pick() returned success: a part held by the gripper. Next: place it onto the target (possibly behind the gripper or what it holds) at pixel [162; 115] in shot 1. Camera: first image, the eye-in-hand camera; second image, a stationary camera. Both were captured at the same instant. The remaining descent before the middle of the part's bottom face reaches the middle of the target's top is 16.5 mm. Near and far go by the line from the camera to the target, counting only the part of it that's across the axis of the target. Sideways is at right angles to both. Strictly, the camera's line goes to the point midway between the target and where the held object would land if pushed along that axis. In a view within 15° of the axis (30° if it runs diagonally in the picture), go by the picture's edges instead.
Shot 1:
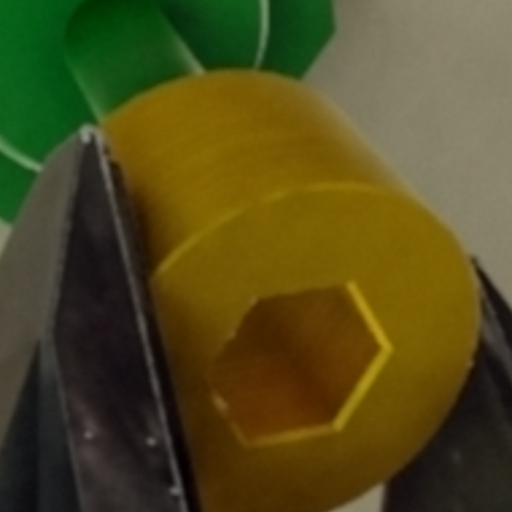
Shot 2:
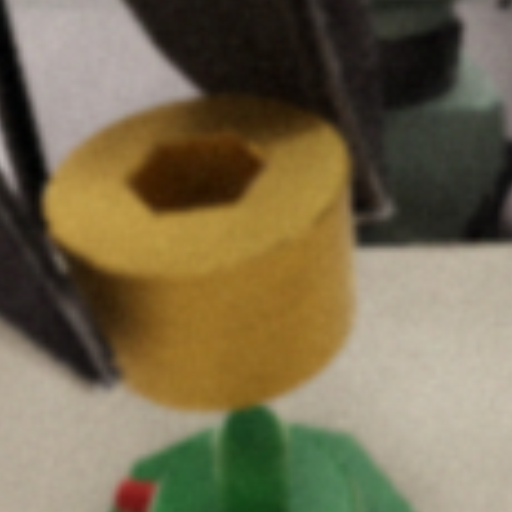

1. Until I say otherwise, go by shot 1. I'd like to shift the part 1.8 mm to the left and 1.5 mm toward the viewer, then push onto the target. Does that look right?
Not yet. That move goes the wrong way. Swing the part's tail end 3° to the left and 6° toward the viewer, pivoting on its leading end. Move the part 1.8 mm to the right and 1.5 mm toward the viewer. Then guide it straight on.
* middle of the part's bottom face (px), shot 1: (206, 236)
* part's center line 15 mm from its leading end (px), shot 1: (286, 349)
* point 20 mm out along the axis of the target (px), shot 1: (232, 227)
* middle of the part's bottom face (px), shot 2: (228, 306)
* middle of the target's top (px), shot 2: (250, 423)
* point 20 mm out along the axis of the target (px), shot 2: (242, 292)
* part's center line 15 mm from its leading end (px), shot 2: (200, 188)
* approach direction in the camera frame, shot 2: [-0.02, 0.79, 0.62]
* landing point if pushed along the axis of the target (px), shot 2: (236, 411)
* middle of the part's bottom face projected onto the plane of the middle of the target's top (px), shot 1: (151, 143)
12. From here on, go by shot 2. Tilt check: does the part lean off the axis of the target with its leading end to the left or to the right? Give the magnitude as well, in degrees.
right, 6°
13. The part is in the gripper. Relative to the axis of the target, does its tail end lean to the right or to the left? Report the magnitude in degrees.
left, 6°
